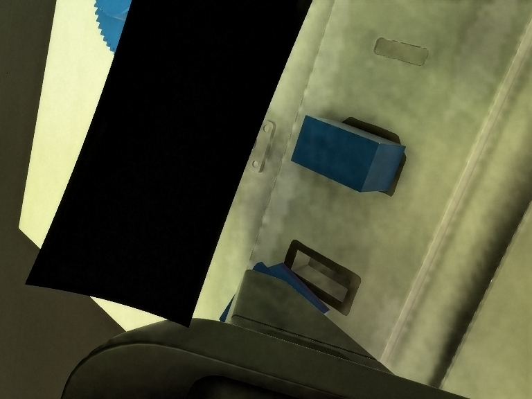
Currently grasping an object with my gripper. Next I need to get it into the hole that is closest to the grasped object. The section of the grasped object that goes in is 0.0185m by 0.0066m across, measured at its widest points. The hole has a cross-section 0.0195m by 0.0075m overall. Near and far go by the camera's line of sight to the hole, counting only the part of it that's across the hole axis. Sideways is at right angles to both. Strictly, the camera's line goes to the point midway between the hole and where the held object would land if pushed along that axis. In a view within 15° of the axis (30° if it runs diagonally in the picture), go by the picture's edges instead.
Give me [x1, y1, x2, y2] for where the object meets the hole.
[270, 220, 390, 340]
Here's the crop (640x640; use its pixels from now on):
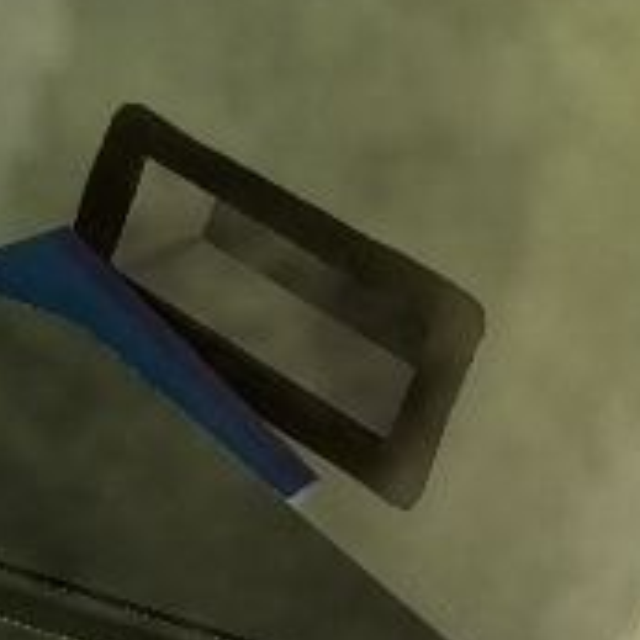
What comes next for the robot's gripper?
Tilt the object's back end 3° up in the image, pivoting on its leading end. Turn it 15° counterclockwise, as seen from its back end. Shift the object 2.9 mm up in the image and 2.3 mm closer to the camera. Then push it straight in.
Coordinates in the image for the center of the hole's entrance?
[259, 295]
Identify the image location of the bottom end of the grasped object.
[157, 392]
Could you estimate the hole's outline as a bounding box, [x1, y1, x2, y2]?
[99, 151, 434, 449]
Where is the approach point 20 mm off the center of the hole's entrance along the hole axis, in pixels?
[42, 369]
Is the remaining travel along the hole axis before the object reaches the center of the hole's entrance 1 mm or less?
No
